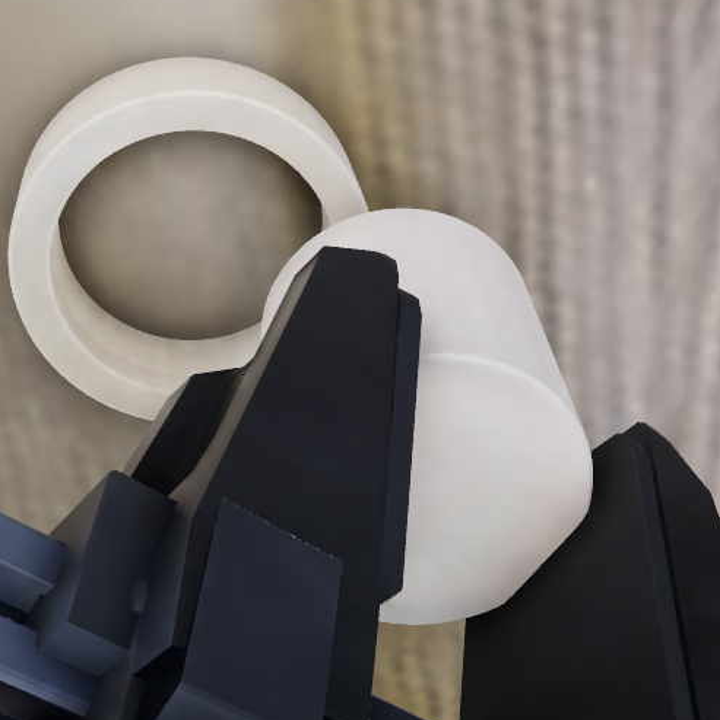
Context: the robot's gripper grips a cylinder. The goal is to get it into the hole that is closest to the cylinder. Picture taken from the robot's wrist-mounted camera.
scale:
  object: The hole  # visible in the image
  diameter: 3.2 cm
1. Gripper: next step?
Tilt the cylinder's tail end 4° to the right, pivoting on its leading end. Shift the cylinder 20.1 mm to the left and 5.9 mm toward the viewer. Then push it straight in.
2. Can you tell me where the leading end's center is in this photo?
[397, 332]
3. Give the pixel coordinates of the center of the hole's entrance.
[196, 269]
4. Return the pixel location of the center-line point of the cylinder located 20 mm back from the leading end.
[417, 432]
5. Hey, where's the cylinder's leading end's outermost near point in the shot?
[373, 210]
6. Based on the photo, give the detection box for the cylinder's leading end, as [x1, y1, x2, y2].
[261, 207, 530, 445]
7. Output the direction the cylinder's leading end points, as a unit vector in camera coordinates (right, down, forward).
[-0.10, -0.48, 0.87]
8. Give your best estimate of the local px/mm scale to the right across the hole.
8.8
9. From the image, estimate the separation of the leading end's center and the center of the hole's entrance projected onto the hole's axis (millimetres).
15.1 mm
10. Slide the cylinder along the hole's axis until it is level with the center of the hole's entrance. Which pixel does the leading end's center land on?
[376, 276]
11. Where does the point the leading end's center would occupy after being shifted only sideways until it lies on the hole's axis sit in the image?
[201, 326]
